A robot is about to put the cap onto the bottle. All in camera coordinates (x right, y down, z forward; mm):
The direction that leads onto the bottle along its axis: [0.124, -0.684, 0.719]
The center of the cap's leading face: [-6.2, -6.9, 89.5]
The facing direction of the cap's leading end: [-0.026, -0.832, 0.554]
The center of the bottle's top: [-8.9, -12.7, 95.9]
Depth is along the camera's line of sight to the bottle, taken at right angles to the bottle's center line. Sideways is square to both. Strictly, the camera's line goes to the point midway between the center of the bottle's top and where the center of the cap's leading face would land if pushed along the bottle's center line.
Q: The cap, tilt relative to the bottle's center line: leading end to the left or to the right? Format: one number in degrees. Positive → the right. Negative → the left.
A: -12
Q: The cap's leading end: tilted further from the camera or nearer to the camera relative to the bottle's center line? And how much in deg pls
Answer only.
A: 10 degrees nearer
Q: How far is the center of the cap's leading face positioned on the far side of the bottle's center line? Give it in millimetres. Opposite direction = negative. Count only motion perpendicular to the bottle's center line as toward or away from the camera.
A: -1.2
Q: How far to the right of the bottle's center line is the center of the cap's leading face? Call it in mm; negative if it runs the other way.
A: 3.5
